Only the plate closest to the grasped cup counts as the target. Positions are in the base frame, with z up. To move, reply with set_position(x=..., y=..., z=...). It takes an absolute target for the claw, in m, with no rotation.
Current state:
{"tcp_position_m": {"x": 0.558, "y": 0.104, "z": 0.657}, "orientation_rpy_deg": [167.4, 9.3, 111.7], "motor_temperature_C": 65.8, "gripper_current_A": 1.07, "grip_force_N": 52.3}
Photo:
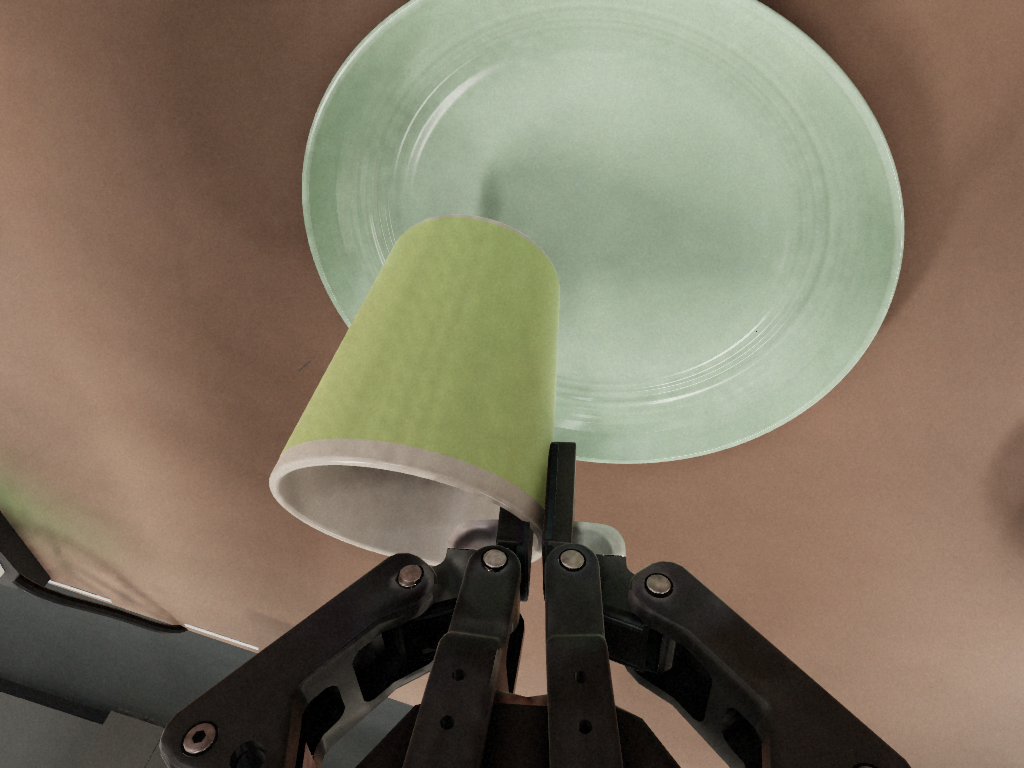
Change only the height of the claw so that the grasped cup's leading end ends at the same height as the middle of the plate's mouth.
set_position(x=0.558, y=0.104, z=0.648)
